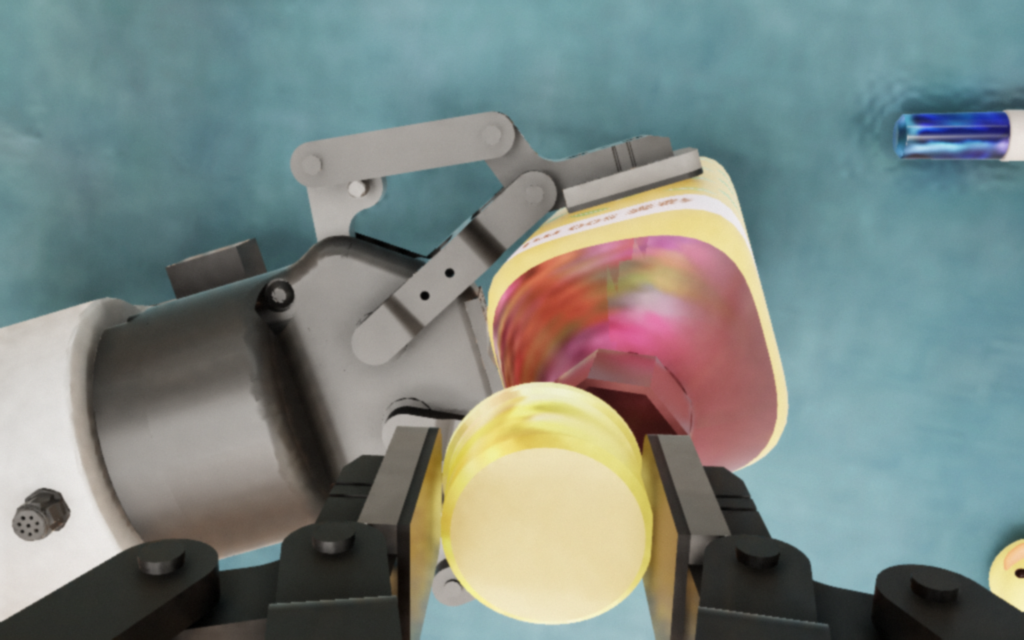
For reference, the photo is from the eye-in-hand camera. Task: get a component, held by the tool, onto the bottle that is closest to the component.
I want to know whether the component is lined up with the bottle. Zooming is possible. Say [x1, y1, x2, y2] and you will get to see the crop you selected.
[300, 200, 740, 640]
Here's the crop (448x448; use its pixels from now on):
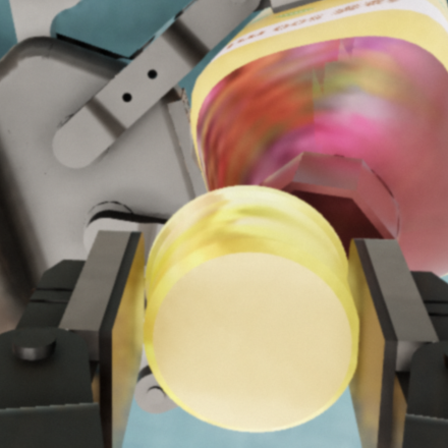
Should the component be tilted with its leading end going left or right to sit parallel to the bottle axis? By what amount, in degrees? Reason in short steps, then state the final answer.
Leading end at (247, 279)
20 mm back along its center line: (248, 334)
If it were straight, that would be at (226, 332)
The difference has a component of 21.5 px right
At about 6.9 px/mm, that's 21.5 / 6.9 = 3.1 mm
Its tail end leans asin(3.1 / 20) = 9° that way, so its leading end points left
Final answer: Right, 9°
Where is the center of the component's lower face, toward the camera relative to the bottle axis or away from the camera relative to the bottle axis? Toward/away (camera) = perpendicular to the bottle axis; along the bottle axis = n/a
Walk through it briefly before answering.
Leading end at (247, 279), bottle at (314, 258)
Gap along the axis ≈ 6.4 mm
Pushed straight on, it lands at (253, 264)
Its miss has a component of 25.3 px away from the camera
Scale that way ≈ 5.49 px/mm
Offset = 25.3 / 5.49 = 4.6 mm
Final answer: Away
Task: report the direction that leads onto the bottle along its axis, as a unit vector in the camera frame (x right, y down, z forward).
[0.18, -0.24, 0.95]
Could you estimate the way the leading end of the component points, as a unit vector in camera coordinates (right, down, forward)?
[0.02, -0.25, 0.97]
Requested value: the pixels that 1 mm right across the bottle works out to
6.0
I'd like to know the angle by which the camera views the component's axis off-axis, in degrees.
23°
